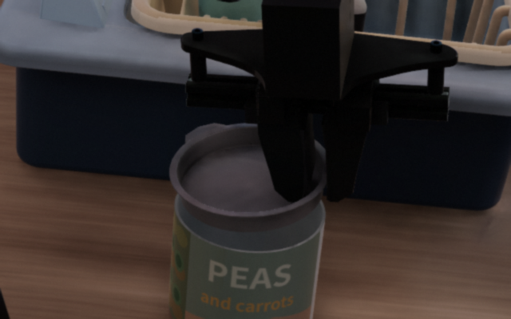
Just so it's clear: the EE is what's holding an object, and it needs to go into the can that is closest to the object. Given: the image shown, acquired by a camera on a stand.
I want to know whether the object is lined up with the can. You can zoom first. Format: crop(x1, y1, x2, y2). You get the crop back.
crop(110, 59, 370, 319)
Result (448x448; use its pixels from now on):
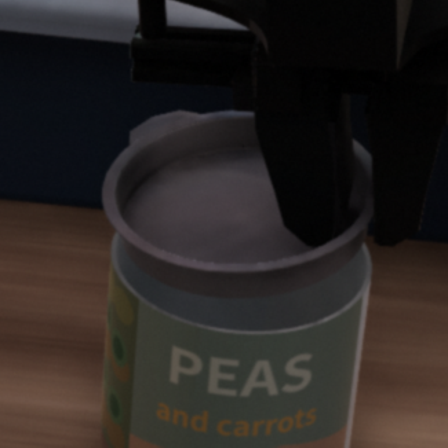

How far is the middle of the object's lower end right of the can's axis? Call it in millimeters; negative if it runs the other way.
-0.2
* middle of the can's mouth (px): (241, 256)
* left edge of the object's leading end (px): (119, 222)
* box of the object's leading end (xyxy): [119, 153, 367, 298]
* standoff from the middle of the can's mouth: 9.7 mm

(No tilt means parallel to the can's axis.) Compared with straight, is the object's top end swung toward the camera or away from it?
The top end is swung toward the camera.

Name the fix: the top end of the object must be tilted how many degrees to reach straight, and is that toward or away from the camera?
2 degrees away from the camera
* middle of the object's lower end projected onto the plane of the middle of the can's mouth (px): (240, 256)
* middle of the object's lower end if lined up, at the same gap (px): (244, 223)
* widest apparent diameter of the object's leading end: 248 px
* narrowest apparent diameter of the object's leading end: 146 px
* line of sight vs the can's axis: 55°
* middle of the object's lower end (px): (244, 222)

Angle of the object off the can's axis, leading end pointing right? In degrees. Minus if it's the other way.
7

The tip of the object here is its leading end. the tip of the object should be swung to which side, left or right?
left
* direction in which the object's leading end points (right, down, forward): [0.04, 0.82, 0.57]
